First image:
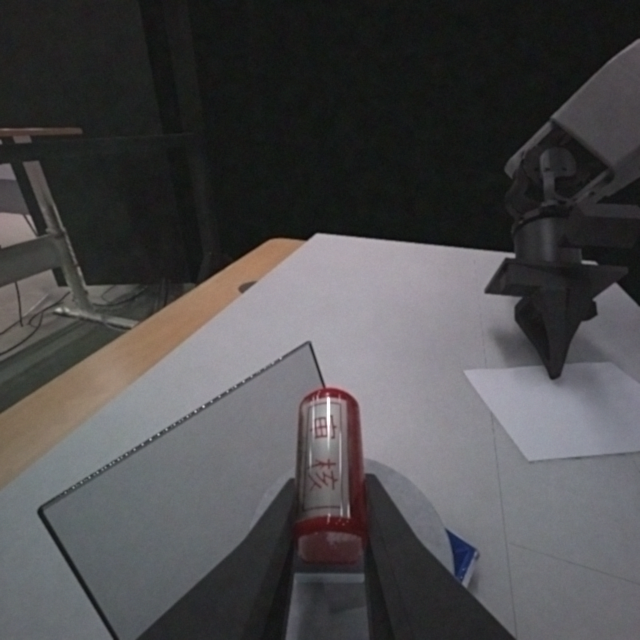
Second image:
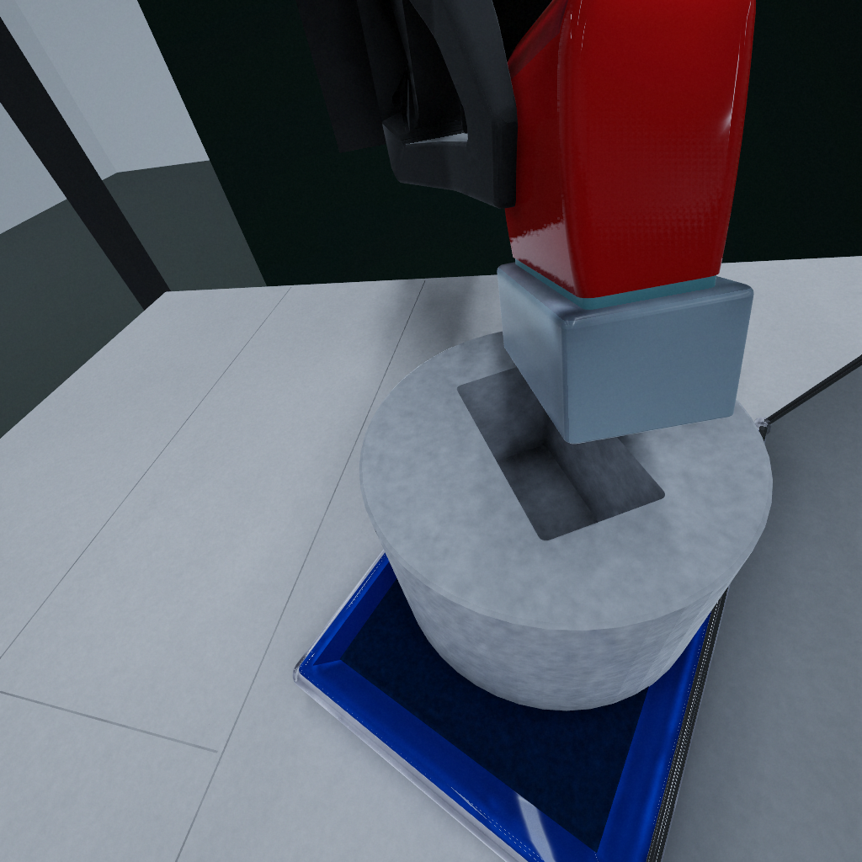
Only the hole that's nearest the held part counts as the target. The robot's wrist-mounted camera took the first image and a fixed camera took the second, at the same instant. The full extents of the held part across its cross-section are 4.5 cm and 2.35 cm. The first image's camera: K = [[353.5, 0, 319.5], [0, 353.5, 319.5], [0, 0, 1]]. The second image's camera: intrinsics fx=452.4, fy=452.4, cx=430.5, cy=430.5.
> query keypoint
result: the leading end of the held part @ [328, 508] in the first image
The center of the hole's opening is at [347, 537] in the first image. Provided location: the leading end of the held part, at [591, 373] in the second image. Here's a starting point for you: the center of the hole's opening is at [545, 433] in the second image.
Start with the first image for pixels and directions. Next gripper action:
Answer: Swing the held part's top 16.8 deg away from the camera, pivoting on its lower end. Twist it 10.8 deg counterclockwise, as seen from its top. Shift the held part 7.8 mm right and 1.2 mm toward the camera. Then guide it straight in.

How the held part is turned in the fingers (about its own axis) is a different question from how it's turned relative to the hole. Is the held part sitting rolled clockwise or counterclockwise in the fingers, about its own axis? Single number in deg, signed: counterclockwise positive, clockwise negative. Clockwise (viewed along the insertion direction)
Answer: +2.6
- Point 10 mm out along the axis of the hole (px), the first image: [348, 523]
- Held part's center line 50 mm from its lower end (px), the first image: [330, 453]
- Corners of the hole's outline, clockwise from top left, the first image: [308, 490], [361, 482], [398, 599], [328, 614]
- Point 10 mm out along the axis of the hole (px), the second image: [546, 397]
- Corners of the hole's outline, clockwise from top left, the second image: [455, 386], [547, 356], [668, 496], [541, 542]
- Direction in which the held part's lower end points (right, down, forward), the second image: [0.17, 0.86, 0.48]
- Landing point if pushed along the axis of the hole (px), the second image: [584, 432]
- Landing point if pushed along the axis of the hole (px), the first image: [327, 532]
